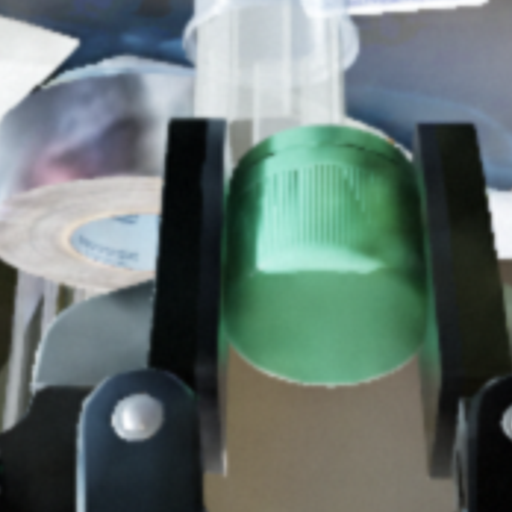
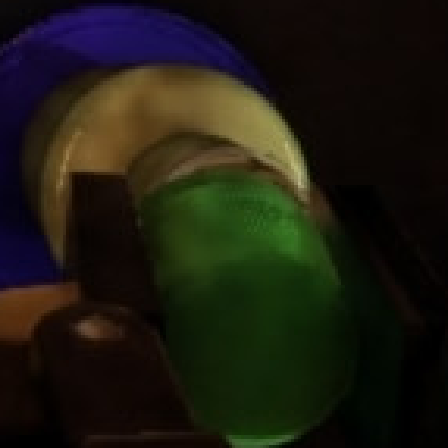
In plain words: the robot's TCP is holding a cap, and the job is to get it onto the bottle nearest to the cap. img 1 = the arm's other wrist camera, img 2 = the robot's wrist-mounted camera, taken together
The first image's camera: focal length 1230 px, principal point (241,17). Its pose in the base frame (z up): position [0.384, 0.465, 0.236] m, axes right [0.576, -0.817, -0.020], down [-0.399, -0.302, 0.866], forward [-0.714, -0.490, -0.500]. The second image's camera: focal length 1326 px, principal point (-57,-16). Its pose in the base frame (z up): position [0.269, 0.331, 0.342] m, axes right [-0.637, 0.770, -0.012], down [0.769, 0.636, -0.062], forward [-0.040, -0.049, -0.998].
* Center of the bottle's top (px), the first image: (270,144)
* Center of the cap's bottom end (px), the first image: (324,193)
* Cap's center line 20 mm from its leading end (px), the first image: (327,318)
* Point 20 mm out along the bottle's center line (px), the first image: (269,291)
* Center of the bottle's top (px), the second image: (258,247)
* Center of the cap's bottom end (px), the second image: (214,259)
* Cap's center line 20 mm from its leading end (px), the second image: (245,352)
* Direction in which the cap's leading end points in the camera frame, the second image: [0.03, -0.31, 0.95]
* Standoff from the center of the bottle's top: 0.0072 m
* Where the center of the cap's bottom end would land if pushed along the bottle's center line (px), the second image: (203,251)
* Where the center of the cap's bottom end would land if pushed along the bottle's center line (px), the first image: (323,142)
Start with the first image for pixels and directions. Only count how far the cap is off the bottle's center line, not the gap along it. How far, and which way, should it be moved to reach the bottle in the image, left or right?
7.0 mm left
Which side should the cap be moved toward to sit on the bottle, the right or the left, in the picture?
left
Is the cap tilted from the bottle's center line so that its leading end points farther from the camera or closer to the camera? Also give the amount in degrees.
Farther, 22 deg
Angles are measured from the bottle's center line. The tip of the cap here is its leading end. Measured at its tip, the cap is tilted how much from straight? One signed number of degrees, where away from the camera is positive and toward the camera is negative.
+22°
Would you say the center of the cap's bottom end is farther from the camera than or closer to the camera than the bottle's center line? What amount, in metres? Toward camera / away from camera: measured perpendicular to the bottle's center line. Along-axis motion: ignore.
Closer, 0.0008 m
